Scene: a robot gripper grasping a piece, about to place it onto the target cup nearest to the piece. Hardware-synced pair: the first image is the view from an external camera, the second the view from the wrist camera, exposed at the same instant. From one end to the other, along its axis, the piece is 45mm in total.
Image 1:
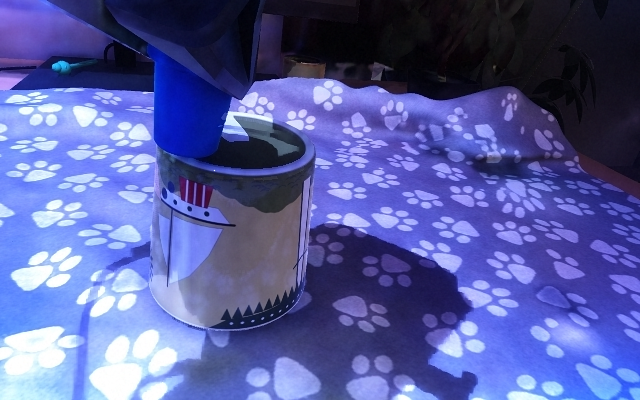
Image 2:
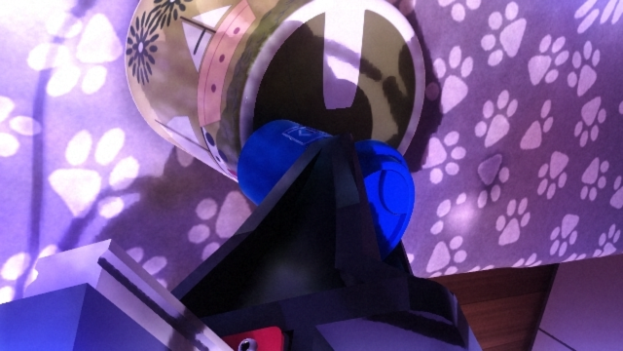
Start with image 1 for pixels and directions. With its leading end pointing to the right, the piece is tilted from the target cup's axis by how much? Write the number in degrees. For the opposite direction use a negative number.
-8
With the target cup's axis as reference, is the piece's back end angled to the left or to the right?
Right
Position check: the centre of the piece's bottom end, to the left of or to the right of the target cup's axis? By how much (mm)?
24 mm left
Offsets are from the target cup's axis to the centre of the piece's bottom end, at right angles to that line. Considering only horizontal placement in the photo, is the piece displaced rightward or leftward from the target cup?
It's displaced leftward.
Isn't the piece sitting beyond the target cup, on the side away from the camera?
No
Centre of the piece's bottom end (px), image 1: (186, 144)
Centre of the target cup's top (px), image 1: (239, 139)
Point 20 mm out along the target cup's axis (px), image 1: (240, 100)
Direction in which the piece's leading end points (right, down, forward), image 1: [-0.27, 0.84, 0.46]
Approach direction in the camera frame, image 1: [-0.13, 0.87, 0.47]
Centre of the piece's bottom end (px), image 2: (271, 160)
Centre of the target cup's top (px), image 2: (339, 107)
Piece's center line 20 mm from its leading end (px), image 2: (312, 184)
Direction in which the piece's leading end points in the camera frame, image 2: [-0.64, -0.36, 0.68]
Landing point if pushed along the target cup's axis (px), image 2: (263, 155)
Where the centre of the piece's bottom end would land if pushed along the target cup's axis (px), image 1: (186, 154)
